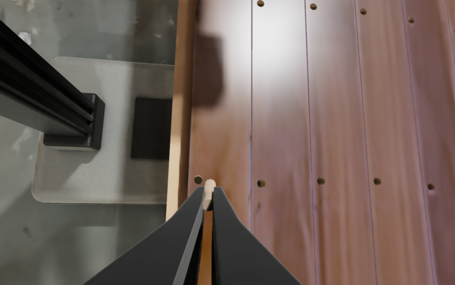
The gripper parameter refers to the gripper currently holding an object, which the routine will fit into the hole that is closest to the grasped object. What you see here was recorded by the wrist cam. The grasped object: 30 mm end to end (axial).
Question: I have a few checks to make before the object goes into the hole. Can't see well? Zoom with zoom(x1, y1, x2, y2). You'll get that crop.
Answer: zoom(150, 130, 250, 230)
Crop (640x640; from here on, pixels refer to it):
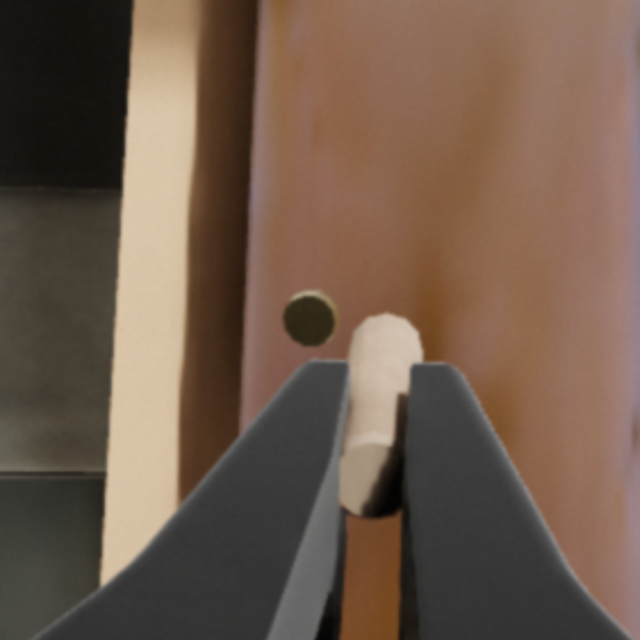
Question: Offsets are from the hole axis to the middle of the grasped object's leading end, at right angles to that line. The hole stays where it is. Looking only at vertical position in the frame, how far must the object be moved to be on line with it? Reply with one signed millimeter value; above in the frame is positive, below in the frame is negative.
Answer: +3.4 mm
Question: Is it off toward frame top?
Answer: No
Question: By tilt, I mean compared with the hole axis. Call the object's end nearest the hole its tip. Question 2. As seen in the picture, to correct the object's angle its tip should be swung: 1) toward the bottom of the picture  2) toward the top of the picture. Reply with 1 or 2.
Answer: 1
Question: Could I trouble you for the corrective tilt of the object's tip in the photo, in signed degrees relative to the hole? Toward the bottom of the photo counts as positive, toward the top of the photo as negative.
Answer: +17°
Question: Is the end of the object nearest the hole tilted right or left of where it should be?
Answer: right
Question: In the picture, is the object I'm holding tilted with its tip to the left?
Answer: No
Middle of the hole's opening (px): x=311, y=317
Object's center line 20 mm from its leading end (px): x=377, y=428
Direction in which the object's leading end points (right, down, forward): [-0.04, -0.11, 0.99]
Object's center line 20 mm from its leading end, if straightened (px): x=408, y=340
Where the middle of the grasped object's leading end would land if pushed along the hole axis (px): x=362, y=353
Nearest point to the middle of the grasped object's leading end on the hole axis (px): x=324, y=302
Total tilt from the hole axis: 17 deg
